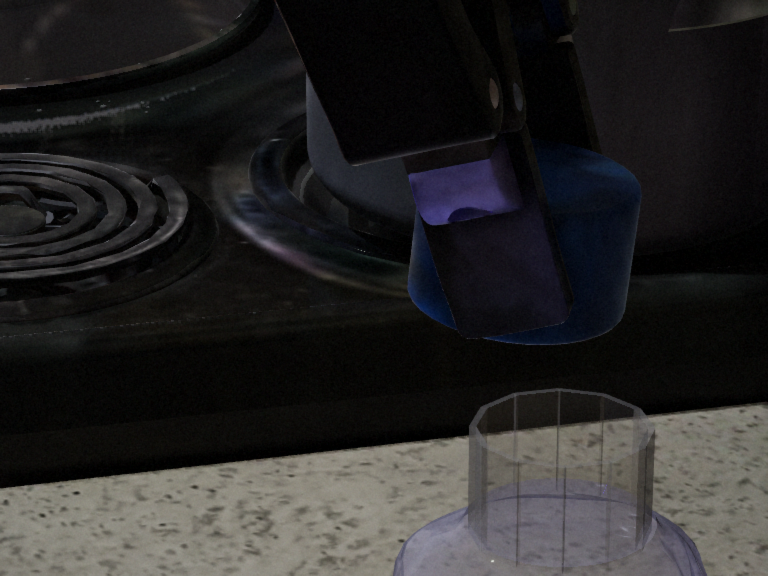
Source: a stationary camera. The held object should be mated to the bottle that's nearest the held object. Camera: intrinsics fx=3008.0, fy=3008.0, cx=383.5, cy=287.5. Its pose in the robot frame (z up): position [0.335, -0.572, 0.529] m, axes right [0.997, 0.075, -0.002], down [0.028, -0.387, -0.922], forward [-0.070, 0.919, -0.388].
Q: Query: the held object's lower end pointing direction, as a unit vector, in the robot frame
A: [-0.10, -0.01, -0.99]
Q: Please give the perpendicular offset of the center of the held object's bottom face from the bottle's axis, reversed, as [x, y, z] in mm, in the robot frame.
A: [9.5, 1.2, 0.0]
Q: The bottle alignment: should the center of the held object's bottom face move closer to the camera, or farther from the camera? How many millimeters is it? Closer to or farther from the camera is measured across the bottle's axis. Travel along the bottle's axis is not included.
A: 1.1 mm farther
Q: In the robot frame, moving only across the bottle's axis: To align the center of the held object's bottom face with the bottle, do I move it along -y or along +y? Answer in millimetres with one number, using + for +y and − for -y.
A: 1.2
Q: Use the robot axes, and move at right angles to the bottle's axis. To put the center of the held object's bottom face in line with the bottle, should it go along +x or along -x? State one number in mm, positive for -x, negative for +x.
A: -9.5
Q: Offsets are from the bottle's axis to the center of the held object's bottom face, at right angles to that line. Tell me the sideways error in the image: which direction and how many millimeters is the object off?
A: Left, 9.6 mm
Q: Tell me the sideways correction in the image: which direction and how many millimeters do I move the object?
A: Right, 9.6 mm
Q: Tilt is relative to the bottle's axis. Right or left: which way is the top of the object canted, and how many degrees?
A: Right, 6 degrees
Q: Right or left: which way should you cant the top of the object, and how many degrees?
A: Left, 6 degrees
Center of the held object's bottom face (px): [514, 302]
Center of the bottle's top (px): [561, 427]
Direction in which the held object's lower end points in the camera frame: [-0.10, 0.92, 0.39]
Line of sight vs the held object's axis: 67 deg
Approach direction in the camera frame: [0.00, 0.92, 0.39]
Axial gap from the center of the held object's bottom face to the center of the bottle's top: 26.7 mm
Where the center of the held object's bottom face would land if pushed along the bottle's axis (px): [512, 428]
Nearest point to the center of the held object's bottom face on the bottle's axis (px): [564, 301]
